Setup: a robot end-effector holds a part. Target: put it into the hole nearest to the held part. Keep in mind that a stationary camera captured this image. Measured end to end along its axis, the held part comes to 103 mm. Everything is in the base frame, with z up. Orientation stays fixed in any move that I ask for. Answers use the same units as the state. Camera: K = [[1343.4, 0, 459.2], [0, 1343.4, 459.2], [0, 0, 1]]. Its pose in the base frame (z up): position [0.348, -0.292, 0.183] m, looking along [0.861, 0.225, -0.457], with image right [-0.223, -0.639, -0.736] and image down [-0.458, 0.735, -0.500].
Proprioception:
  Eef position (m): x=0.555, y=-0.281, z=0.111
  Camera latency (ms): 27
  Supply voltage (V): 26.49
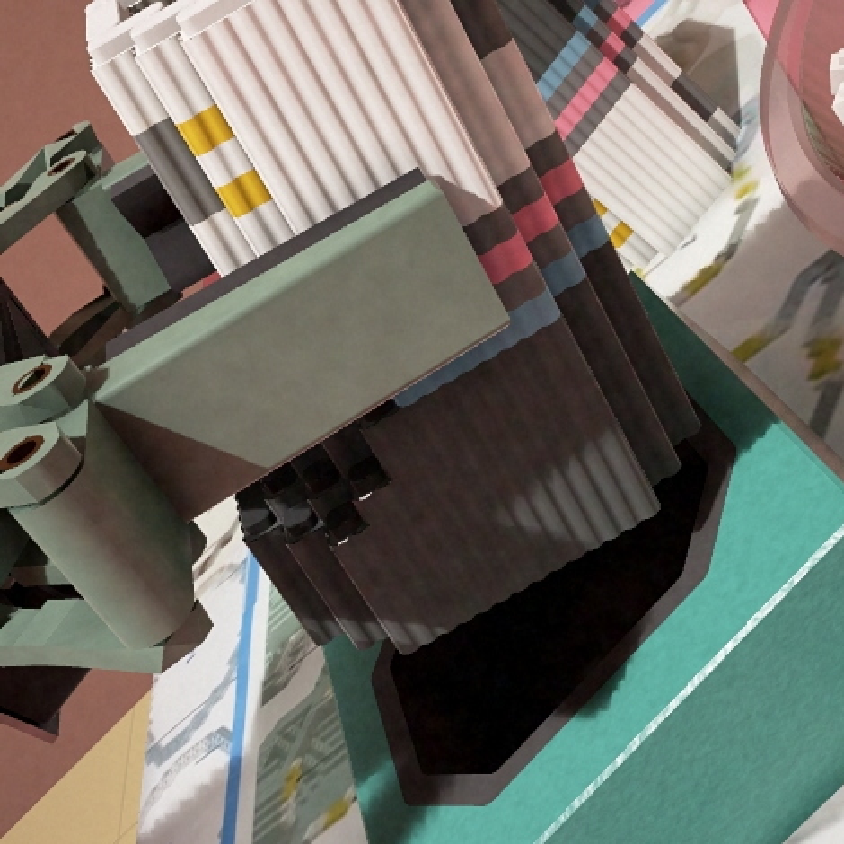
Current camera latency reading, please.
27 ms

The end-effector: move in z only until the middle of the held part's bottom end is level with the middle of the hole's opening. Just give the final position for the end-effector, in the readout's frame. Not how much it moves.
x=0.555, y=-0.281, z=0.089
